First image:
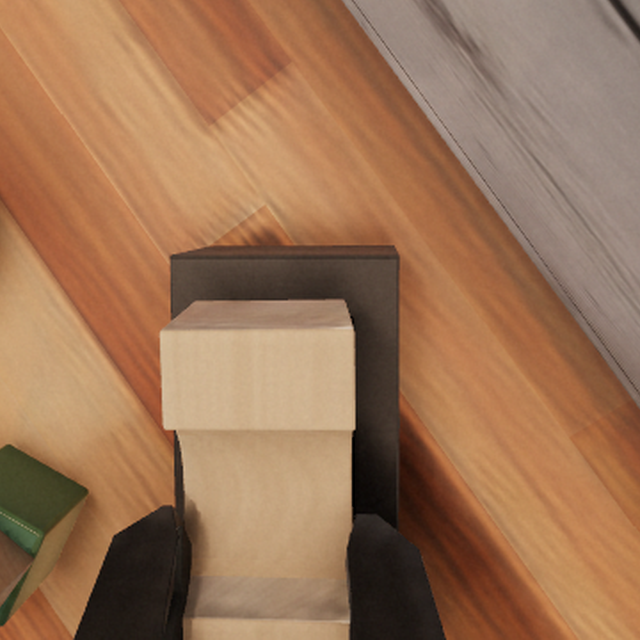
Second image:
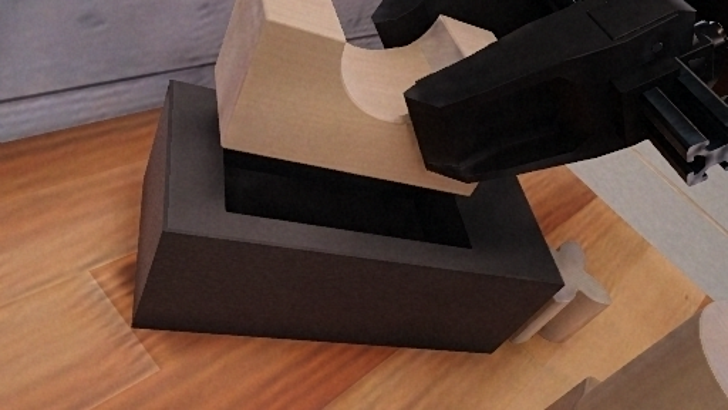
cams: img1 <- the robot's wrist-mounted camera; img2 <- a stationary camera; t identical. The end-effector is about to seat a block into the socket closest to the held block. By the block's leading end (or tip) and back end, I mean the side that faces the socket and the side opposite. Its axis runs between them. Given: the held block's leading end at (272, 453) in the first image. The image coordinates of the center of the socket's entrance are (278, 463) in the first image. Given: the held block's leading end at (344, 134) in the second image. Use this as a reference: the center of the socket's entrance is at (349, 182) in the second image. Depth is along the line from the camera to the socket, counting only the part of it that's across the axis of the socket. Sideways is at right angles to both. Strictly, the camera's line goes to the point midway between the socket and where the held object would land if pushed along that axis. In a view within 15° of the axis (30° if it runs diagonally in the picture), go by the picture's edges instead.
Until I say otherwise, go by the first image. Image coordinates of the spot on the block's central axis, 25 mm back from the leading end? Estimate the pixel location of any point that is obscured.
(262, 512)
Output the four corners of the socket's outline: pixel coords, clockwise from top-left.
(201, 314), (354, 316), (355, 613), (207, 599)
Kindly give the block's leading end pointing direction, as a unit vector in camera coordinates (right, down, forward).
[0.09, -0.08, 0.99]
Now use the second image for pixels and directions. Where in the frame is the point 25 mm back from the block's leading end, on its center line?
(389, 43)
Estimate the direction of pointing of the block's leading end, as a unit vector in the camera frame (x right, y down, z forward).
[-0.40, 0.71, 0.58]
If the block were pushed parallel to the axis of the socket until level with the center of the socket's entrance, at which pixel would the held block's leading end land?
(322, 174)
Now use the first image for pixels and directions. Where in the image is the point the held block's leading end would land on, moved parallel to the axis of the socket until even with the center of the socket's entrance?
(282, 431)
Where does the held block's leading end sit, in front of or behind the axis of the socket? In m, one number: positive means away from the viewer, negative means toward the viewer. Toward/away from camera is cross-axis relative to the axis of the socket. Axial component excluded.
-0.0069
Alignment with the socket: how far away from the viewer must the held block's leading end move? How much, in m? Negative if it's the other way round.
0.0069
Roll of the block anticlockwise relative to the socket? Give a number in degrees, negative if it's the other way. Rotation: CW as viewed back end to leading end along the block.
1
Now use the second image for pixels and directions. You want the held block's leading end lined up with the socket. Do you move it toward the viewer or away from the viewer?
Away
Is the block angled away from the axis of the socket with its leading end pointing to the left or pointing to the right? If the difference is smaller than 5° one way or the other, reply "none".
none
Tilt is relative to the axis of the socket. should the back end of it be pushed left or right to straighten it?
right
